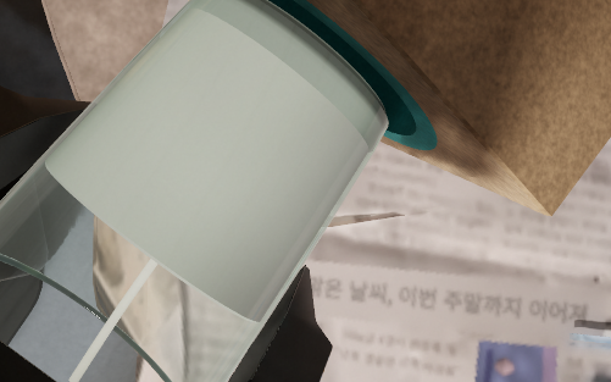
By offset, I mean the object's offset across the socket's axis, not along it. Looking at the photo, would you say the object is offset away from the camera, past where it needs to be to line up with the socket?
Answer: No
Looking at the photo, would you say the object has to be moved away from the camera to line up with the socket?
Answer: Yes
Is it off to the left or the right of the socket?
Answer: left
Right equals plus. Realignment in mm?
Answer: 1 mm
